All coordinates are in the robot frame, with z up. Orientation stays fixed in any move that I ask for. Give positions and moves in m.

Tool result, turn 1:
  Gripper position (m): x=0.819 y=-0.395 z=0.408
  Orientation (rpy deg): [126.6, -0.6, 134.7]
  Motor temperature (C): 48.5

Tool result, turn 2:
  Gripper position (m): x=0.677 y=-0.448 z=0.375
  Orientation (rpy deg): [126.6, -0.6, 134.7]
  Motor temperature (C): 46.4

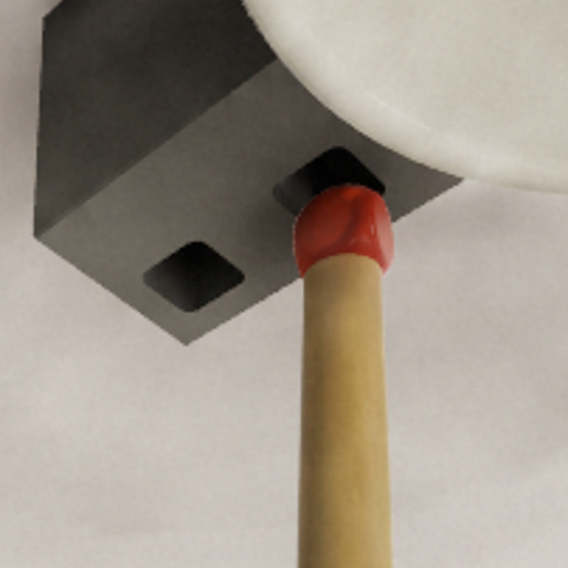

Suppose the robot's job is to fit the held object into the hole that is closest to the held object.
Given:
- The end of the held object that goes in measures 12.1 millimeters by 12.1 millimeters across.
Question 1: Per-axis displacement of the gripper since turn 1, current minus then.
x=-0.142 y=-0.053 z=-0.033
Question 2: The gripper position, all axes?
x=0.677 y=-0.448 z=0.375
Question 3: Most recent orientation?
[126.6, -0.6, 134.7]
